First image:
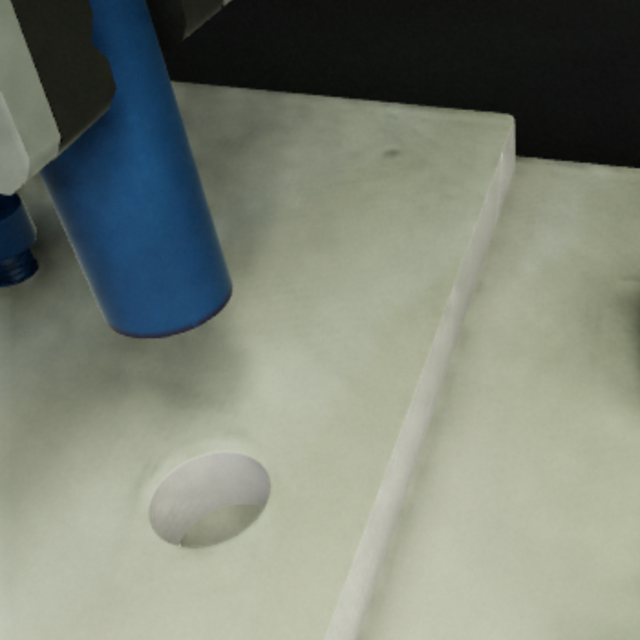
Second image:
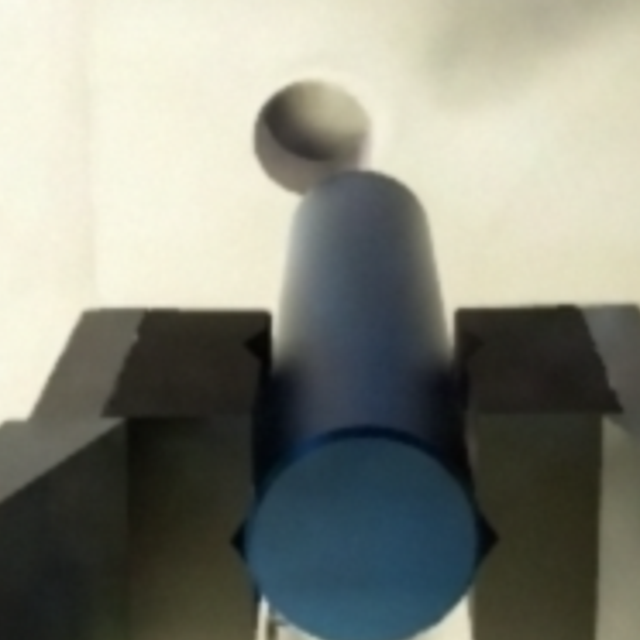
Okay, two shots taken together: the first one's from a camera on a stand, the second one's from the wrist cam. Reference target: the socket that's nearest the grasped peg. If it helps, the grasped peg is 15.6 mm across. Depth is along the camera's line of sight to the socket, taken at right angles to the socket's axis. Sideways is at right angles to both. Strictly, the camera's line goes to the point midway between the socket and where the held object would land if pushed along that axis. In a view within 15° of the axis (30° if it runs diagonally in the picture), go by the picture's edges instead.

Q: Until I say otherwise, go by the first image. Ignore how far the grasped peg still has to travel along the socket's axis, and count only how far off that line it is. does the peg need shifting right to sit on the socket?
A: no
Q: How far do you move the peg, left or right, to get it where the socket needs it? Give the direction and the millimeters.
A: 4.0 mm left
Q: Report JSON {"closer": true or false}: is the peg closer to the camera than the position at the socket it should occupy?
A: {"closer": false}
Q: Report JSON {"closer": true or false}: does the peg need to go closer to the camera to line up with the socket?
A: {"closer": true}
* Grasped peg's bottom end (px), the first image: (170, 300)
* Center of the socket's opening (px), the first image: (210, 496)
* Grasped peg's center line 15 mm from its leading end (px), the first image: (134, 203)
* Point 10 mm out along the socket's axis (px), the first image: (193, 453)
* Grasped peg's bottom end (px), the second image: (359, 236)
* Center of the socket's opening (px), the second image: (313, 138)
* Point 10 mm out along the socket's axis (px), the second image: (309, 164)
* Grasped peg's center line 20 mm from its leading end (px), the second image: (361, 325)
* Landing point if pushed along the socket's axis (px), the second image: (362, 136)
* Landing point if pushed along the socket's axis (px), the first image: (228, 460)
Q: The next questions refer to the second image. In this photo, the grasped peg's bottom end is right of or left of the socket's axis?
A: Right
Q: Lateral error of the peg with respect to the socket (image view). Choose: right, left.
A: Right
